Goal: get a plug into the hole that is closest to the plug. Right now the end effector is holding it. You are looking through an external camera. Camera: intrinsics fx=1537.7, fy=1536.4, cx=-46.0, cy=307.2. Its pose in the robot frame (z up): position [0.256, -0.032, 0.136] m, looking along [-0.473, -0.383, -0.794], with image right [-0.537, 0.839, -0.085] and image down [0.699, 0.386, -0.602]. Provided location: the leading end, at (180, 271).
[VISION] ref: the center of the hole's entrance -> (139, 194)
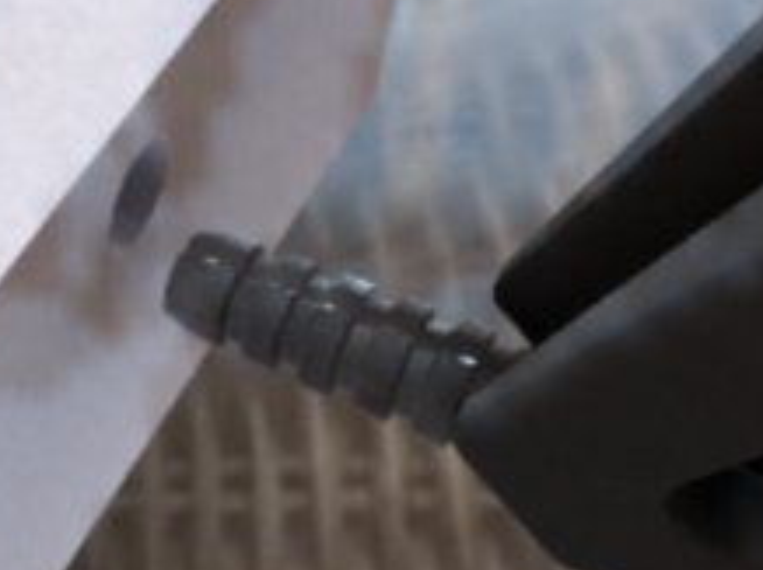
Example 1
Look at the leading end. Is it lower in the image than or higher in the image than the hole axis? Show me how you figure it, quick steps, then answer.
Leading end at (180, 271), hole at (139, 194)
Gap along the axis ≈ 5.6 mm
Pushed straight in, it lands at (118, 245)
Its miss has a component of 55.5 px toward the bottom of the picture
Scale that way ≈ 12.44 px/mm
Offset = 55.5 / 12.44 = 4.5 mm
So: Lower
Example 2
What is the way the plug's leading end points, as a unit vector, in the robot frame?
[0.00, -1.00, -0.01]
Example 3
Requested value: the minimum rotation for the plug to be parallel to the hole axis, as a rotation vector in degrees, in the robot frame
[-1, 0, 0]
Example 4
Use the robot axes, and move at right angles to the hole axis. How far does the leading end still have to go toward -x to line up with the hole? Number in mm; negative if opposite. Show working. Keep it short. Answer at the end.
Move toward the bottom of the picture ≈ -4.5 mm, along [0.80, 0.00, -0.60]
Move away from the viewer ≈ -0.1 mm, along [-0.60, 0.00, -0.80]
x: -4.5 × 0.8 + -0.1 × -0.6 = -3.5 mm
So: 3.5
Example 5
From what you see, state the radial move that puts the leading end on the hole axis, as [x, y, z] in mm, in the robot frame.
[-3.5, 0.0, 2.8]
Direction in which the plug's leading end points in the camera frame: [-0.84, -0.38, 0.39]
